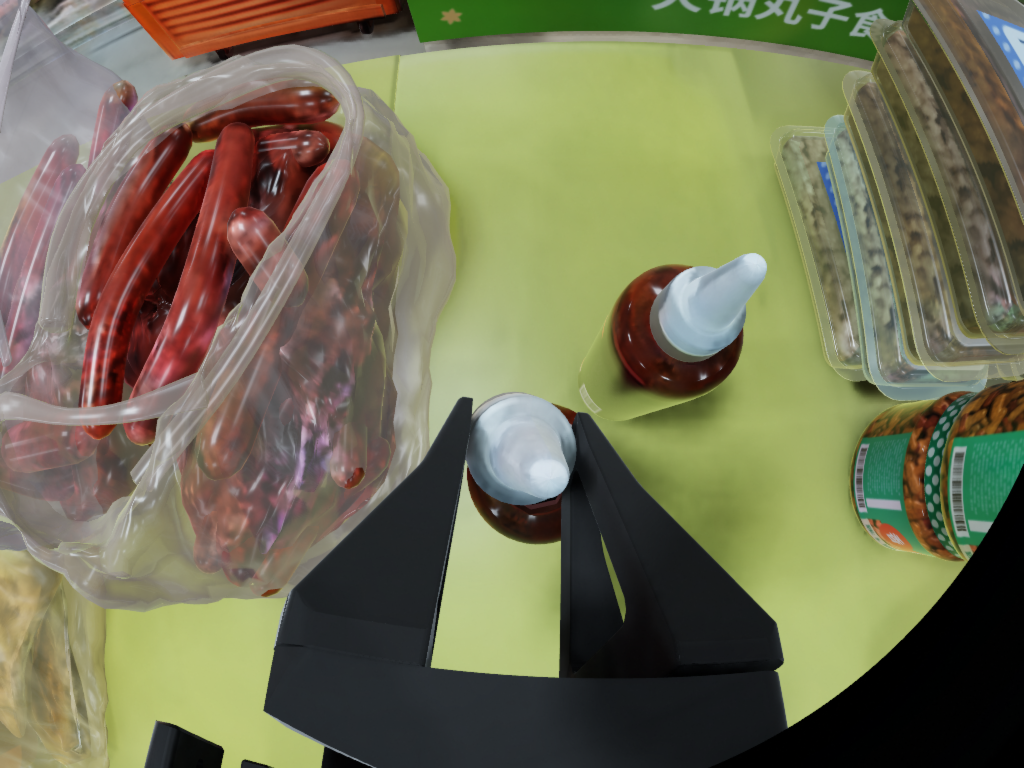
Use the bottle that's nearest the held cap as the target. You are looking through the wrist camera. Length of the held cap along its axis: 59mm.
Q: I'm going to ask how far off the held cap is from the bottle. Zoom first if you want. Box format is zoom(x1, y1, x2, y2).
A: zoom(390, 310, 620, 540)
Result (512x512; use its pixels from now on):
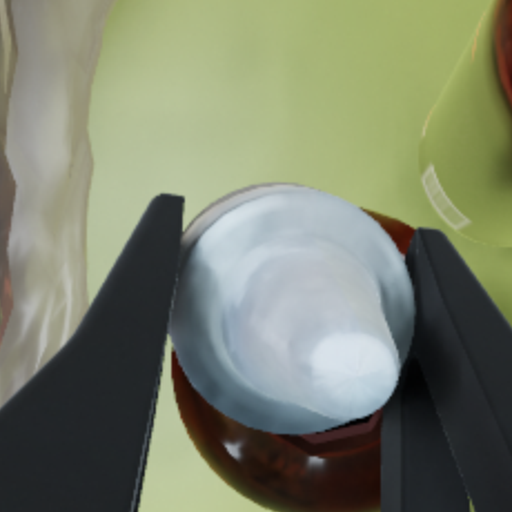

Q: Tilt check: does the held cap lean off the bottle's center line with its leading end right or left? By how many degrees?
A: 9 degrees left

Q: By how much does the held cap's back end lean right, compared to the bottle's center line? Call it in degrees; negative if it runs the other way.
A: 9

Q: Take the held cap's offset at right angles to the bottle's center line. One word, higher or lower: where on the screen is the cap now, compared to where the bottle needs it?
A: higher

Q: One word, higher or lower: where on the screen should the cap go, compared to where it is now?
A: lower

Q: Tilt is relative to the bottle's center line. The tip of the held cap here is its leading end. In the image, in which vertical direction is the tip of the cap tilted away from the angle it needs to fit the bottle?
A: Up

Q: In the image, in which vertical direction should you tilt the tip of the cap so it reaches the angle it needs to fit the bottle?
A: Down
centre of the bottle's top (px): (327, 369)
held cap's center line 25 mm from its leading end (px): (301, 321)
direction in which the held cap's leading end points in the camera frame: [-0.10, 0.00, 0.99]
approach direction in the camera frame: [0.06, 0.15, 0.99]

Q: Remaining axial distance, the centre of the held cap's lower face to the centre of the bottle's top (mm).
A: Unclear when looking along the axis: roughly 0 to 15 mm. A look from the side would settle it.
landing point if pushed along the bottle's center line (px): (278, 297)
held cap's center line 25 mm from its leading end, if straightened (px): (260, 284)
